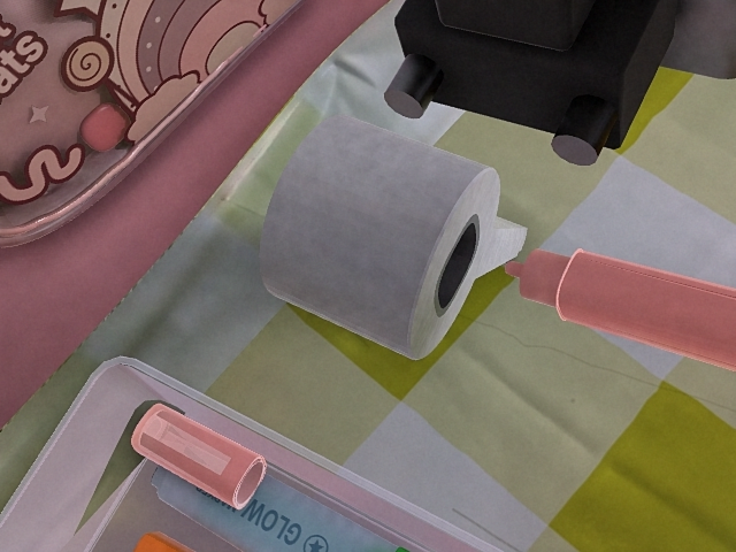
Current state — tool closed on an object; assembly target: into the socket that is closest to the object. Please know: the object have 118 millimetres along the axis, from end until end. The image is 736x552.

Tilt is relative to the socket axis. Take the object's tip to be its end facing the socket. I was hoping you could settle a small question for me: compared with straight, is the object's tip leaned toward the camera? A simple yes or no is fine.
No
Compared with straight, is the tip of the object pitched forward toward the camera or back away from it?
The tip is pitched back away from the camera.
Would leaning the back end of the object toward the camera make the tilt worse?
Yes
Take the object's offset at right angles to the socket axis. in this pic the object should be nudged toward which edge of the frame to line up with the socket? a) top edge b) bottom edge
b
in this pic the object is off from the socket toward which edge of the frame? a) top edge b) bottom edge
a
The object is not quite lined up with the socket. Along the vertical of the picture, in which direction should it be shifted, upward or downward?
Downward
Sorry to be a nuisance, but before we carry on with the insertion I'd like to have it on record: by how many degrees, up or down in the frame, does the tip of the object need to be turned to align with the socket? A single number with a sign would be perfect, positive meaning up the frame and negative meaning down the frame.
+6°
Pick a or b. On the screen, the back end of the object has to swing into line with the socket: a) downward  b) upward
a
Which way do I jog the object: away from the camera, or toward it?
away
